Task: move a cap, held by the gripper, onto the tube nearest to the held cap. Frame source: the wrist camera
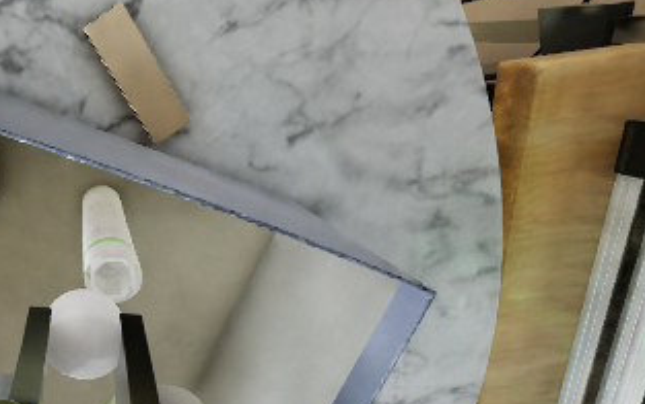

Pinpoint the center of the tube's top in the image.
[113, 278]
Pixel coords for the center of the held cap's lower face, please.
[84, 320]
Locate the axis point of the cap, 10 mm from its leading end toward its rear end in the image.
[84, 340]
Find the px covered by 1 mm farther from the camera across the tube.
2.2
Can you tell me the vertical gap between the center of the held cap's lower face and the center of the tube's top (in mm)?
32.2
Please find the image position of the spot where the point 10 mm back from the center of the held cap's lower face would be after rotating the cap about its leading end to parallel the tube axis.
[84, 340]
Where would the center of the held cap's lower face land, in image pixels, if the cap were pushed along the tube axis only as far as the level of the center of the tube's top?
[83, 273]
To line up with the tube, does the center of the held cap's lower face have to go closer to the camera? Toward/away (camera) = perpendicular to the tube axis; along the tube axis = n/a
no
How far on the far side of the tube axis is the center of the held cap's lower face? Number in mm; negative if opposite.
-3.5
